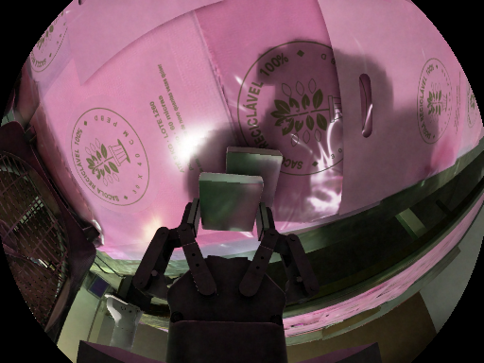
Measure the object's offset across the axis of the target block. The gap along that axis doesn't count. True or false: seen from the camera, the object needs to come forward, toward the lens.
True
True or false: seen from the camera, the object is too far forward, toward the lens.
False
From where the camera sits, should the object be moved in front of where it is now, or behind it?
in front
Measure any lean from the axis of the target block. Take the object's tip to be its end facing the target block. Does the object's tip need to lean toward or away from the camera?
It needs to lean away from the camera.
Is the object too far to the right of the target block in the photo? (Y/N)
N
